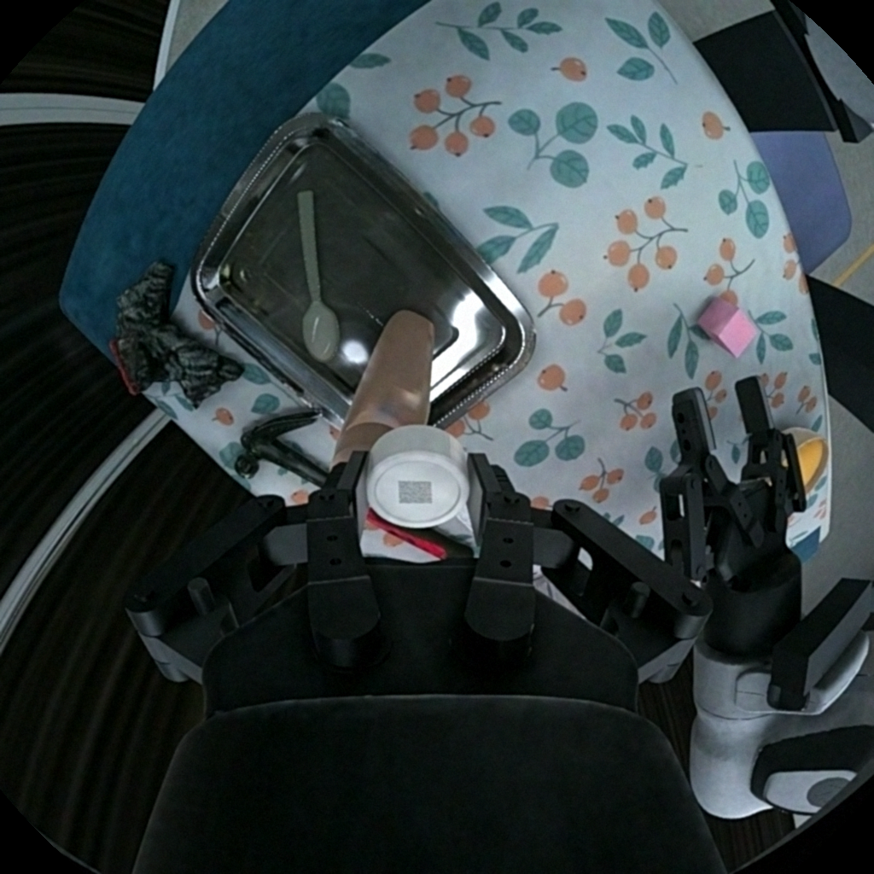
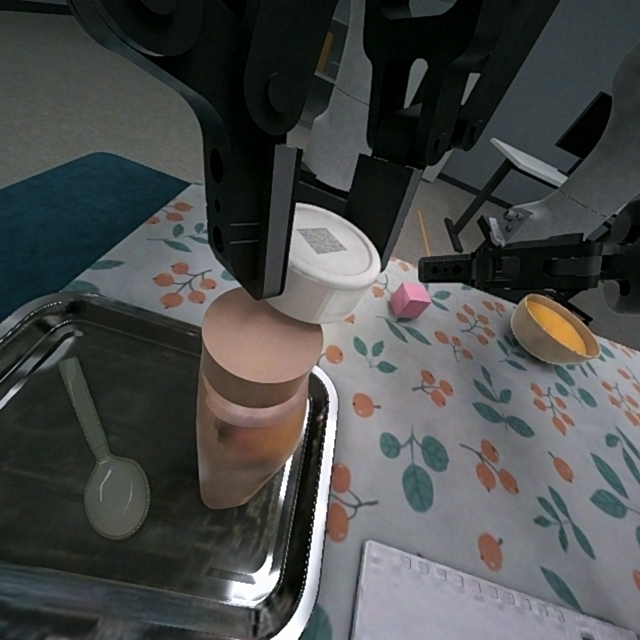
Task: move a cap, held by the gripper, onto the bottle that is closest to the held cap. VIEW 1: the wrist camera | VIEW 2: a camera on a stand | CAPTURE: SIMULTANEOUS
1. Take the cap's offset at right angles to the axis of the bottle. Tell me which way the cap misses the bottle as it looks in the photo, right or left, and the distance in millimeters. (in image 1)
Right, 19.9 millimeters
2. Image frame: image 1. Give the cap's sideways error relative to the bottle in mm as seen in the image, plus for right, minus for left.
+19.9 mm
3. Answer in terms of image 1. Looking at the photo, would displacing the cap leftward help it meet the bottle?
Yes
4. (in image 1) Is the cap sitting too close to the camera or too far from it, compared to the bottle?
Too close
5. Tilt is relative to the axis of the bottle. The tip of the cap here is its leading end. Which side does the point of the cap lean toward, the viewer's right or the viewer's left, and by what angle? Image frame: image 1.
The viewer's left, 3°
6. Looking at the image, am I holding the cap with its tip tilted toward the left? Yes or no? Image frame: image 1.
Yes
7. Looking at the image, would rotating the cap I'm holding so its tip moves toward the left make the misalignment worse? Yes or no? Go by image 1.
Yes
